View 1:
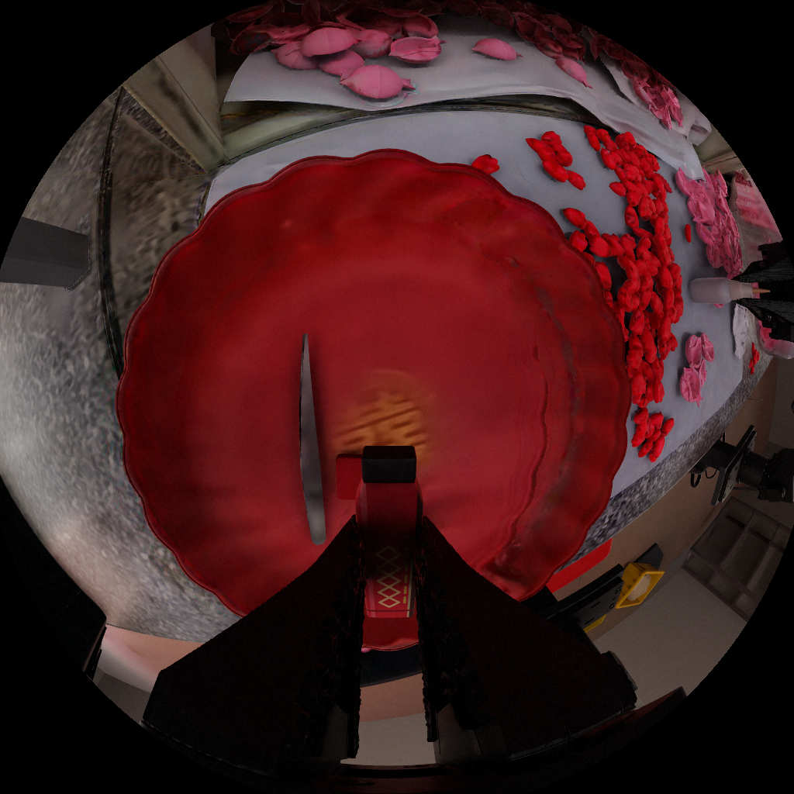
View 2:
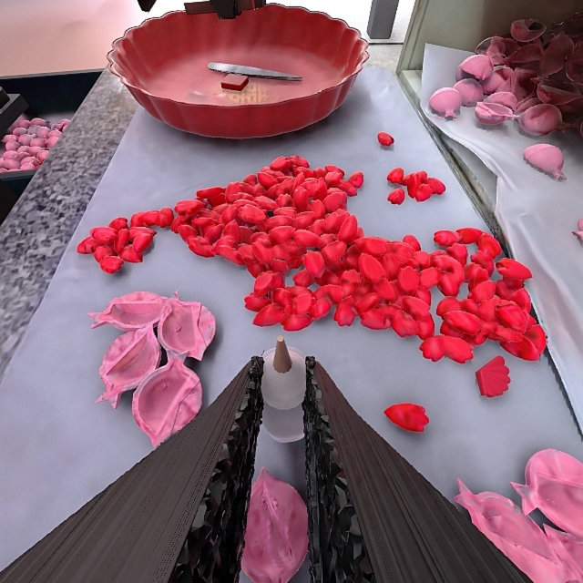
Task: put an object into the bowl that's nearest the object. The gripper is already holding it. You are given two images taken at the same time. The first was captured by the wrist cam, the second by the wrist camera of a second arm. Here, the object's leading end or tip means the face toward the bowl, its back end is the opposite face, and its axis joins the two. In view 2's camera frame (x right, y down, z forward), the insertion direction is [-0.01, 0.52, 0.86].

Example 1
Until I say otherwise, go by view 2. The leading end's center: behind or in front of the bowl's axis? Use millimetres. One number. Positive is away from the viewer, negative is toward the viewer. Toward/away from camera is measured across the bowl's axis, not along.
7.8
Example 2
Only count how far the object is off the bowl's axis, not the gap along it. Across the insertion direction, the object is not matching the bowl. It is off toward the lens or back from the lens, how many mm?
Back from the lens, 7.8 mm.
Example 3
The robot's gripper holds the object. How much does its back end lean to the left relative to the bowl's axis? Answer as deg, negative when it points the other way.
4
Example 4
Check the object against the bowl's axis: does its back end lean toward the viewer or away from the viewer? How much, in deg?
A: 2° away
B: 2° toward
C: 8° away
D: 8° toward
C
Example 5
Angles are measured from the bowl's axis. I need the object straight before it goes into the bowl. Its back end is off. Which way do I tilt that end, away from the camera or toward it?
Toward the camera.
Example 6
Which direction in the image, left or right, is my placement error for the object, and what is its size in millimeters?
Left, 10.5 mm
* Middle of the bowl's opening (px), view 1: (392, 481)
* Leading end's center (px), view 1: (389, 543)
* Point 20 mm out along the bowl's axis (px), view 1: (398, 510)
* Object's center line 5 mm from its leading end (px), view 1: (389, 554)
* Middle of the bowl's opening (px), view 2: (241, 42)
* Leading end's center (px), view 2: (226, 10)
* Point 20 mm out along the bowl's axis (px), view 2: (238, 15)
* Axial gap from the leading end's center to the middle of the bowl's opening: 21.6 mm
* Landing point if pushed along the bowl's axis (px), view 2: (230, 40)
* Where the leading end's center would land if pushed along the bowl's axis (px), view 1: (384, 509)
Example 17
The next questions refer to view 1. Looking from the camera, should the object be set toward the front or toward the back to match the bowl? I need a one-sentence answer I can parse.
It should be set toward the front.
